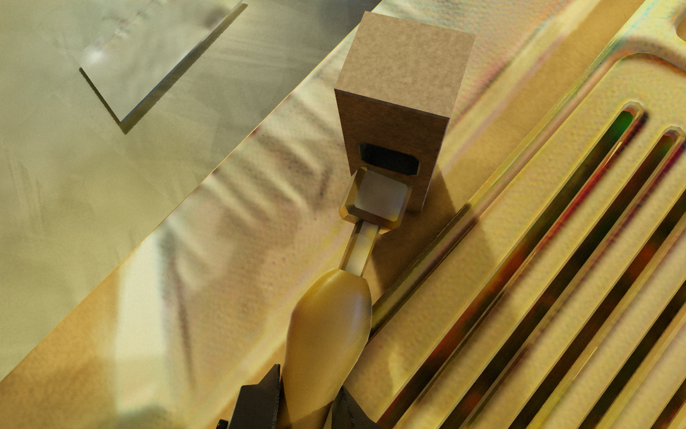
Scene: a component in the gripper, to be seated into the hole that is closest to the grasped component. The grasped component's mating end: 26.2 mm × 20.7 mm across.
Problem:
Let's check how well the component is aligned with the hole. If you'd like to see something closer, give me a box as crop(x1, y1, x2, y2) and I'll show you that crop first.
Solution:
crop(240, 119, 550, 429)
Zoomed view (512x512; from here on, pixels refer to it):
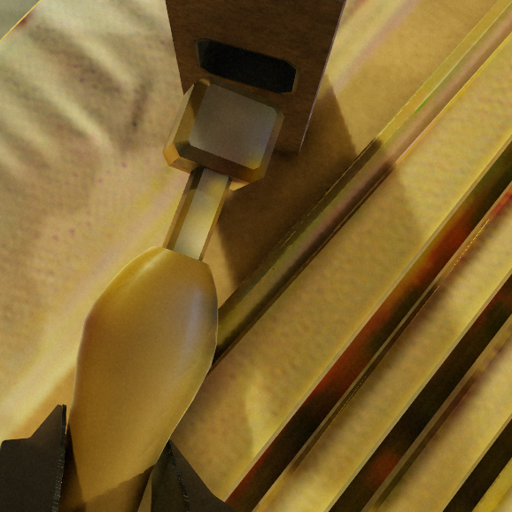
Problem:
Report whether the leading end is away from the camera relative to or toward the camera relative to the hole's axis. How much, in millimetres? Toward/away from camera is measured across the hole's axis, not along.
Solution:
Away, 5 mm
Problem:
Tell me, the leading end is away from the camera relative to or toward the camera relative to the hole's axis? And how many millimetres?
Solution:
Away, 5 mm
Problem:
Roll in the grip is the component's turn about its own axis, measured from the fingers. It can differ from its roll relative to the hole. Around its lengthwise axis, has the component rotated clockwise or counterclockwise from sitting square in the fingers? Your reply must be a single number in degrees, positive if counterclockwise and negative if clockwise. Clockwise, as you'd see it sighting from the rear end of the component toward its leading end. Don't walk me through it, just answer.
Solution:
-1
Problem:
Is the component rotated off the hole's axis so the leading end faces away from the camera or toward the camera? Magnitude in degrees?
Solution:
Toward, 1°
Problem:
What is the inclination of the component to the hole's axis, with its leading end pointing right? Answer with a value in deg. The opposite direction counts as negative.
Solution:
-1
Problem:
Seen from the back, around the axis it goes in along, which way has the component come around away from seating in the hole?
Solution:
Clockwise
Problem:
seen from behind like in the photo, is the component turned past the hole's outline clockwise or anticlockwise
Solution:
clockwise
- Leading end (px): (235, 96)
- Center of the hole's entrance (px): (245, 67)
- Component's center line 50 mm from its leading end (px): (178, 269)
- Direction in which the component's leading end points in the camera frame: [0.32, -0.92, 0.23]
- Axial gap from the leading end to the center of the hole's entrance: 7 mm
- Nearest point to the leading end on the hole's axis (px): (237, 90)
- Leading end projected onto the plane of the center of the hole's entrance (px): (243, 74)
